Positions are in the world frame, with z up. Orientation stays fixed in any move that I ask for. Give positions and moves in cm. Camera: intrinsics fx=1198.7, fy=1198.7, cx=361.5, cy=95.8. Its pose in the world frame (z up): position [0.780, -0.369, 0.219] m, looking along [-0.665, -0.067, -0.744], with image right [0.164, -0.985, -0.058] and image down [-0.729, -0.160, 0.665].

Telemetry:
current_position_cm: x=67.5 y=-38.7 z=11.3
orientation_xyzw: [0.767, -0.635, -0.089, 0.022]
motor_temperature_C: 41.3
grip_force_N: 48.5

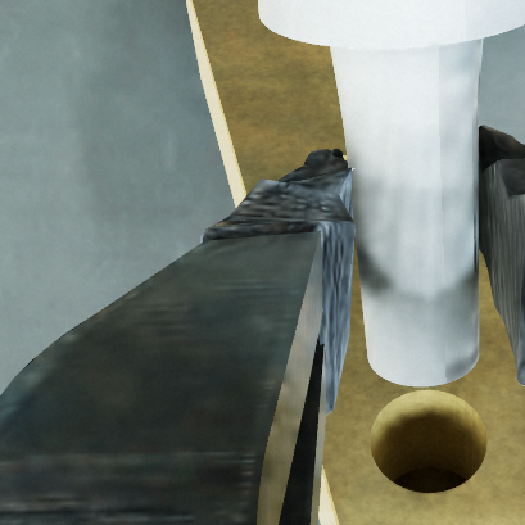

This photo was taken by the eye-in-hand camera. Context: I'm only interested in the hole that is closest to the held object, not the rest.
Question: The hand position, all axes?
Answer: x=67.5 y=-38.7 z=11.3
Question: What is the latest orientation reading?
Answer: [0.767, -0.635, -0.089, 0.022]
